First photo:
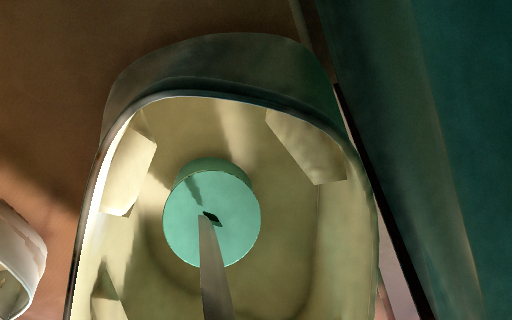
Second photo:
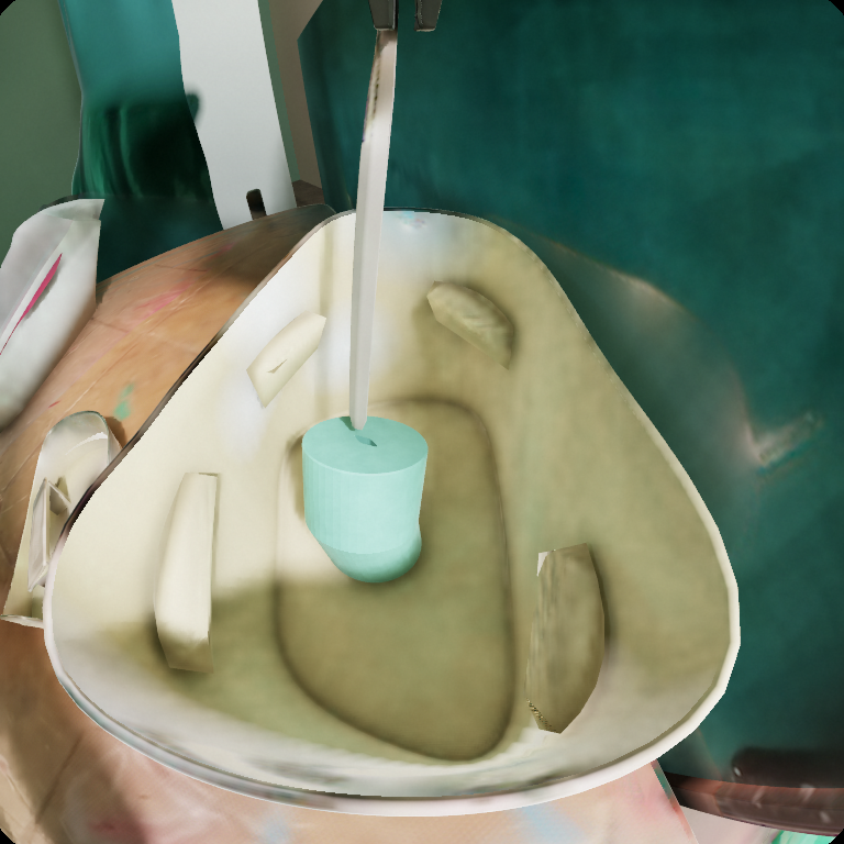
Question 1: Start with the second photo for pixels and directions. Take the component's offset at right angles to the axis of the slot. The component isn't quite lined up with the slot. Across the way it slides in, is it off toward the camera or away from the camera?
away

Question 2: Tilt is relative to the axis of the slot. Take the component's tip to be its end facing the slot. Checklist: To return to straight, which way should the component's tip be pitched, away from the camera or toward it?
The tip should be pitched 8° toward the camera.

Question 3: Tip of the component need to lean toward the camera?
Yes

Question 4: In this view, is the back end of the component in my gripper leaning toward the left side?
Yes

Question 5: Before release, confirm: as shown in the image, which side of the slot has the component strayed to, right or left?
Left
